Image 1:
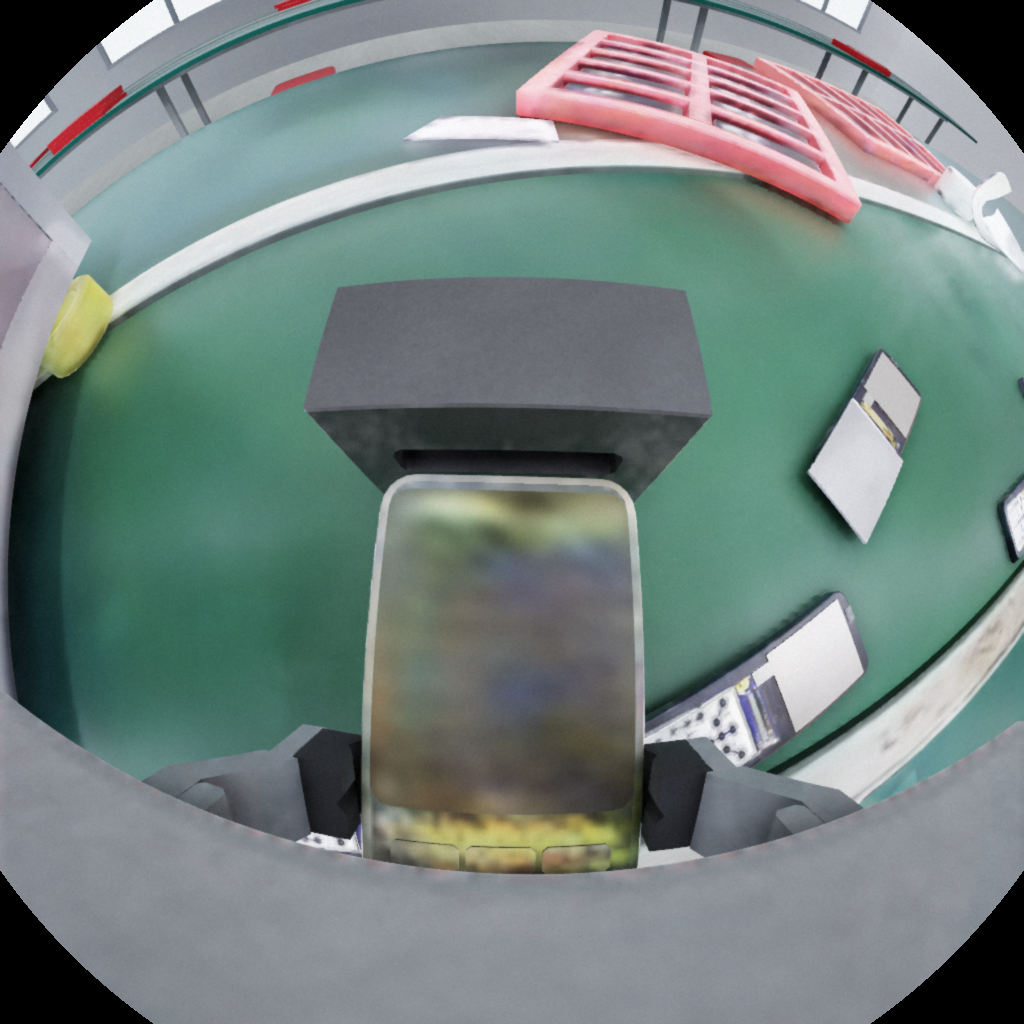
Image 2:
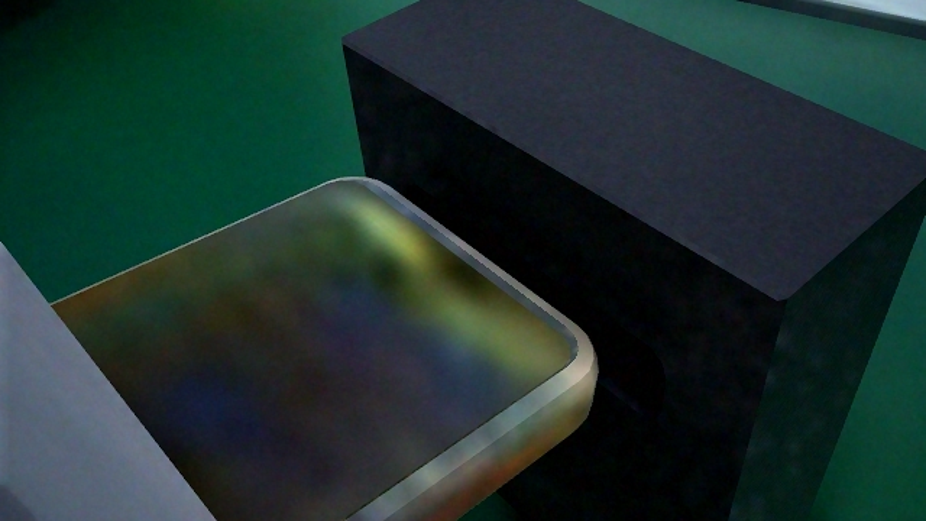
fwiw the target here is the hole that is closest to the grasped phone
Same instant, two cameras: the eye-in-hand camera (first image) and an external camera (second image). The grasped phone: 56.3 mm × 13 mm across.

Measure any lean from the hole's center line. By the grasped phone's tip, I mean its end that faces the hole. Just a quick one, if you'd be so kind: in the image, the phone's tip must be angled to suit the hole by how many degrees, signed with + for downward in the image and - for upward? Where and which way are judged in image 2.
-4°
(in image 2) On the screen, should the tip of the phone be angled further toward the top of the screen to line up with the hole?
Yes
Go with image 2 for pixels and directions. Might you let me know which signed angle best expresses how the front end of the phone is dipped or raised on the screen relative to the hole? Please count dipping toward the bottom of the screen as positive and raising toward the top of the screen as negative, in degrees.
+4°
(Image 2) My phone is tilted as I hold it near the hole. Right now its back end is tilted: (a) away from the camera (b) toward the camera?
b
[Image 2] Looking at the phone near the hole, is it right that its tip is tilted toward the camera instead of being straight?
No
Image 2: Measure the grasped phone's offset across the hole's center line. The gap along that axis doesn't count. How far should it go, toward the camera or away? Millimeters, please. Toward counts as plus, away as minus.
-9.6 mm
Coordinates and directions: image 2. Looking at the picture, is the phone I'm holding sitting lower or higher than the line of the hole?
higher
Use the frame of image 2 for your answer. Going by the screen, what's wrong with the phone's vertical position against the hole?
It's high
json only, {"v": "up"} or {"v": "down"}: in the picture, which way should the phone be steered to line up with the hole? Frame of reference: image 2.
{"v": "down"}
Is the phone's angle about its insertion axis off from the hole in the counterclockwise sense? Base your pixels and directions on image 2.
No.
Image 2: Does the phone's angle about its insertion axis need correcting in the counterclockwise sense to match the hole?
Yes.
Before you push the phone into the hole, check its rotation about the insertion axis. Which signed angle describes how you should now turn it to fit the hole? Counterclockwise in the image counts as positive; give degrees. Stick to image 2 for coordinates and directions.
+2°
